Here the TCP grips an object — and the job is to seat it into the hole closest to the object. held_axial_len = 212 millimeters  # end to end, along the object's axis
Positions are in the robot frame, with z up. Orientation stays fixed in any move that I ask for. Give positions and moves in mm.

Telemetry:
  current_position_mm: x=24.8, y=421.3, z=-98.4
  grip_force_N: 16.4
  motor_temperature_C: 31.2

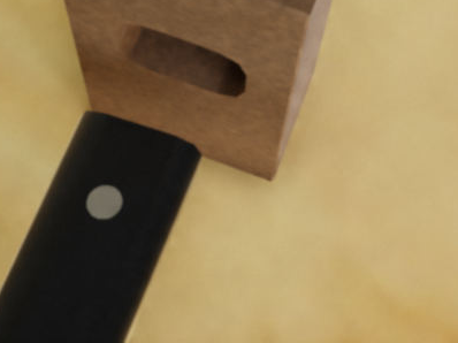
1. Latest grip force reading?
16.4 N
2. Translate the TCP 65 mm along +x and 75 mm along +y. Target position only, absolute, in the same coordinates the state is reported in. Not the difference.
x=89.8, y=496.3, z=-98.4
